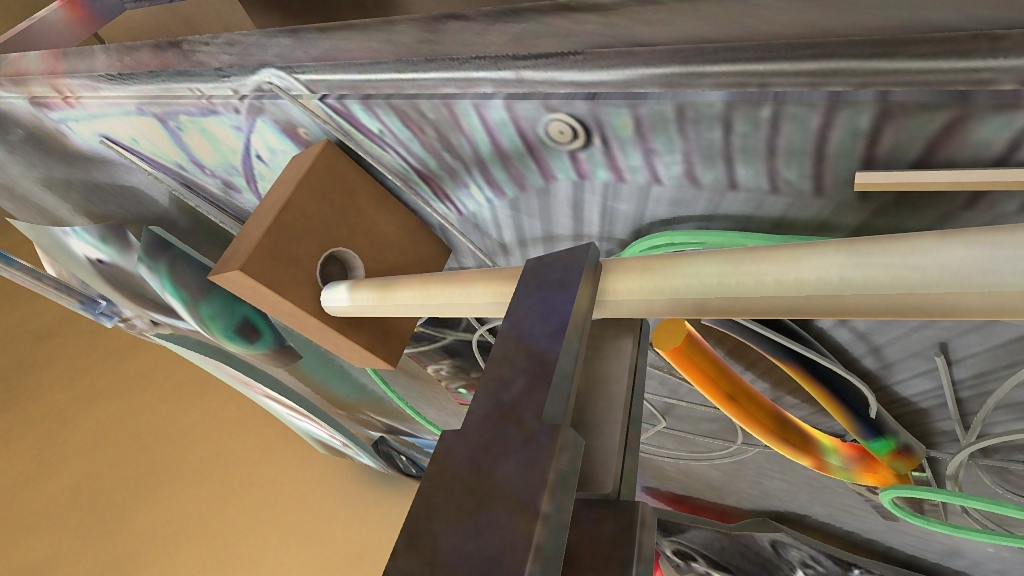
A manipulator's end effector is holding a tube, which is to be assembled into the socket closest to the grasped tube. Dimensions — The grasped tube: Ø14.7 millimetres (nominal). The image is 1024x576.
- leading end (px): (336, 298)
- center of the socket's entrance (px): (341, 273)
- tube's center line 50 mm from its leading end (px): (408, 295)
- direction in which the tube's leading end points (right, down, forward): [-0.74, 0.03, 0.67]
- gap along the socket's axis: 2.2 mm
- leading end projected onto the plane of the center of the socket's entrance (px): (333, 298)
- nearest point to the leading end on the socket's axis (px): (344, 273)

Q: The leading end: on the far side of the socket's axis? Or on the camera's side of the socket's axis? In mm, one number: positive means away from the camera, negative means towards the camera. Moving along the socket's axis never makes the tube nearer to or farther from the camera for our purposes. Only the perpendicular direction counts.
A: -5.4

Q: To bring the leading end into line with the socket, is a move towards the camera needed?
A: no

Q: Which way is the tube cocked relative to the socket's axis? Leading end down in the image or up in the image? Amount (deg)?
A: up, 2°

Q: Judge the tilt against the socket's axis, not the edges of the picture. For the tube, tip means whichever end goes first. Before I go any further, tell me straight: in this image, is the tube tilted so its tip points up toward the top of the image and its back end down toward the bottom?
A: Yes

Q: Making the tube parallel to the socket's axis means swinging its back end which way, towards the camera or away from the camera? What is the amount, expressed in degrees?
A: towards, 1°
